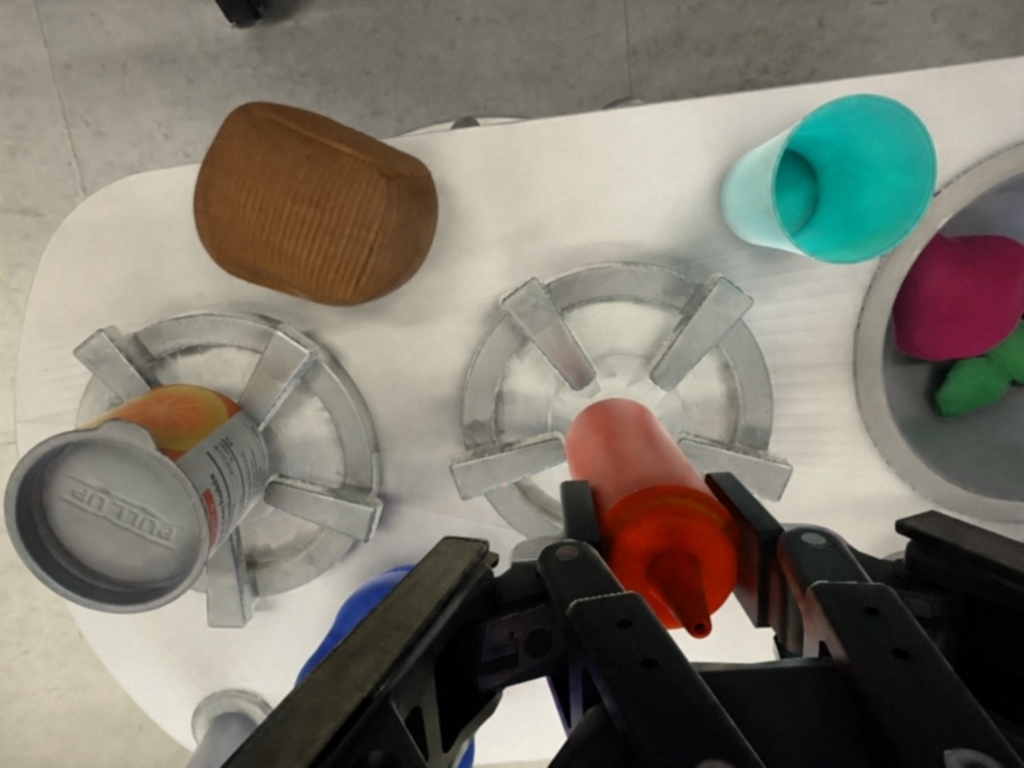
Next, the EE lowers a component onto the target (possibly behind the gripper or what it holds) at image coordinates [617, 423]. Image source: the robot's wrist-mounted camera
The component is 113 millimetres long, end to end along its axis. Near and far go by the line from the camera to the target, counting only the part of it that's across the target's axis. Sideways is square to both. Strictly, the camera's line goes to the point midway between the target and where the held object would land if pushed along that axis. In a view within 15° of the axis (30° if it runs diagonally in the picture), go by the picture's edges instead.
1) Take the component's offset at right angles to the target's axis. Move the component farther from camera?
Yes
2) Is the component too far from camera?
No
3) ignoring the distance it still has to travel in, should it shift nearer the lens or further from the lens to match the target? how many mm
further from the lens, 5.3 mm
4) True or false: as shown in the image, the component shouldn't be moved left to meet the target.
True
